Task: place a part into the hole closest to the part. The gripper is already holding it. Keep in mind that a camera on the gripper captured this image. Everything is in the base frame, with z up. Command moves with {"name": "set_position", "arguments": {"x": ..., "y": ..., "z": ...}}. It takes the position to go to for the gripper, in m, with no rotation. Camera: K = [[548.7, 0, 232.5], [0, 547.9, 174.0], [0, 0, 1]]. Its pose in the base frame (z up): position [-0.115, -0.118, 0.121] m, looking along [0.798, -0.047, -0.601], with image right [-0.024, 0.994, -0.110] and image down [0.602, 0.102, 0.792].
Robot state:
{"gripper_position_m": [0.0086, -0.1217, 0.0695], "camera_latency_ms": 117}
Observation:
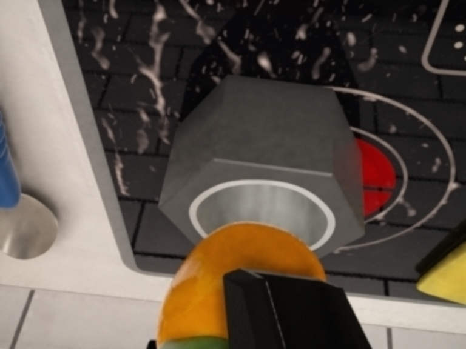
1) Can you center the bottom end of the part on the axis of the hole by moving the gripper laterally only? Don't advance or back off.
{"name": "set_position", "arguments": {"x": 0.0199, "y": -0.1233, "z": 0.0695}}
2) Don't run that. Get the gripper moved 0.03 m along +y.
{"name": "set_position", "arguments": {"x": 0.0086, "y": -0.0917, "z": 0.0695}}
